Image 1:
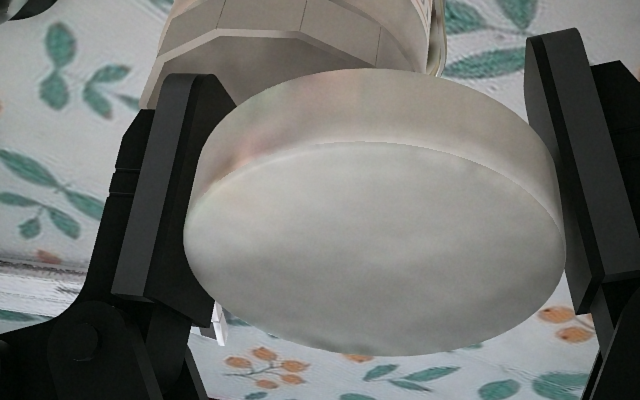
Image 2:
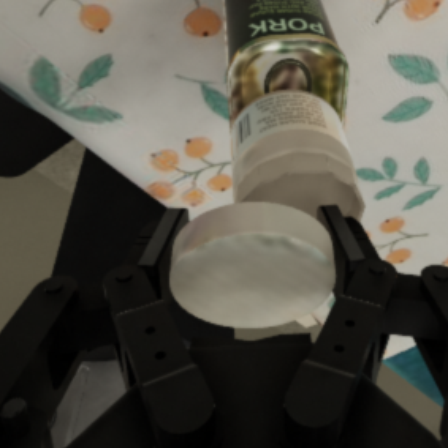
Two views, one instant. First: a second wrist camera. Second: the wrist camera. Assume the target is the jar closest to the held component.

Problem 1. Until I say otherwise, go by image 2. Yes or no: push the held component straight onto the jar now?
No. Tilt the held component's tail end 4 deg to the right, pivoting on its leading end. Shift the held component 18.4 mm to the right and 1.2 mm away from the viewer. Then guide it straight on.
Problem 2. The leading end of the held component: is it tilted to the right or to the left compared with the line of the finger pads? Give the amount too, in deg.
0 deg
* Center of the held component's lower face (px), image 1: (373, 202)
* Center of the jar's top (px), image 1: (277, 136)
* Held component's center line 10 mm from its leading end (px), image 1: (370, 255)
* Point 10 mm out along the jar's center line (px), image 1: (267, 181)
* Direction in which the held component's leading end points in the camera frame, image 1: [0.09, -0.78, 0.62]
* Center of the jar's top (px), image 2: (300, 217)
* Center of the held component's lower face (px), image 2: (253, 254)
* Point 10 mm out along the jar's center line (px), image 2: (304, 238)
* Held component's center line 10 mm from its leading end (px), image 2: (253, 279)
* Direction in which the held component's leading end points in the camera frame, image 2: [-0.06, -0.65, 0.76]
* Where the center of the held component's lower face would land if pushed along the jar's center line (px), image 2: (250, 221)
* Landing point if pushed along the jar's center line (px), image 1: (382, 130)
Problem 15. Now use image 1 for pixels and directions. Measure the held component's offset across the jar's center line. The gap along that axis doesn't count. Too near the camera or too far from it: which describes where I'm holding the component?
Too near the camera.
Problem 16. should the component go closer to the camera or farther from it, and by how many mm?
farther from the camera, 6.4 mm
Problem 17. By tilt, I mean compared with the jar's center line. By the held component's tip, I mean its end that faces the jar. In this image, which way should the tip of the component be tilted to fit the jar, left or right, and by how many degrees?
Right, 3 degrees
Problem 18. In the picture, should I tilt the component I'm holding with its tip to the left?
No
